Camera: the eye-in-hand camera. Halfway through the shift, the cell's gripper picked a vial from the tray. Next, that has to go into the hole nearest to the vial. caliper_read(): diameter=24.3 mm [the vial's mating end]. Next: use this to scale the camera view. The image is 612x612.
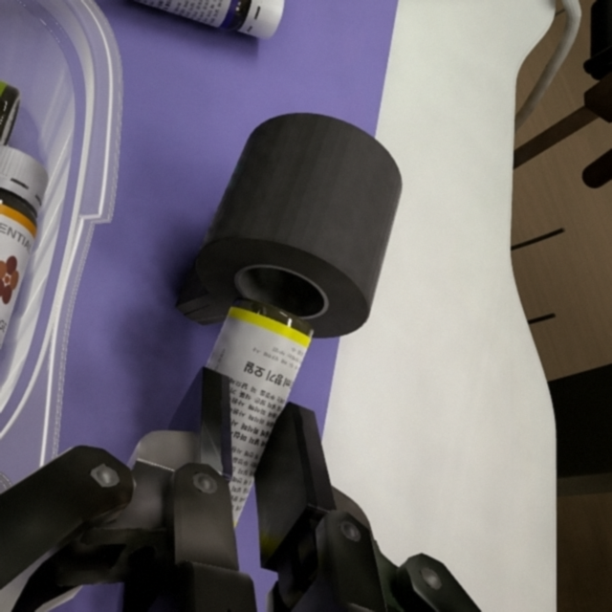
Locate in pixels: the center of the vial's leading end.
(275, 311)

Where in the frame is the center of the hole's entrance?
(281, 293)

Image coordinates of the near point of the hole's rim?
(288, 271)

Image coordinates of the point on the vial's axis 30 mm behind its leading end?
(234, 413)

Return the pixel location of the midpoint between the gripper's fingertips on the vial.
(240, 416)

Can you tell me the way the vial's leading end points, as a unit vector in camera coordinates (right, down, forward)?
[0.37, -0.92, 0.14]

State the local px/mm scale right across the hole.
3.5

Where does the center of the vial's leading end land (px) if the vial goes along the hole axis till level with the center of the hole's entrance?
(282, 293)

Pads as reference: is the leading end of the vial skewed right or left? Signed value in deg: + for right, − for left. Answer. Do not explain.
0

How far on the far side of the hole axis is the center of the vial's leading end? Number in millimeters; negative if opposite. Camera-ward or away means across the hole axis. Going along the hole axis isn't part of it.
-0.2

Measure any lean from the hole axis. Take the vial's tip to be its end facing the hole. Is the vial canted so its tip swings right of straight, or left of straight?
Right

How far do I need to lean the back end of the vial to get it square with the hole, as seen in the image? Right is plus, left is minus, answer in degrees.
3°

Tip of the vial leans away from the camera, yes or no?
No
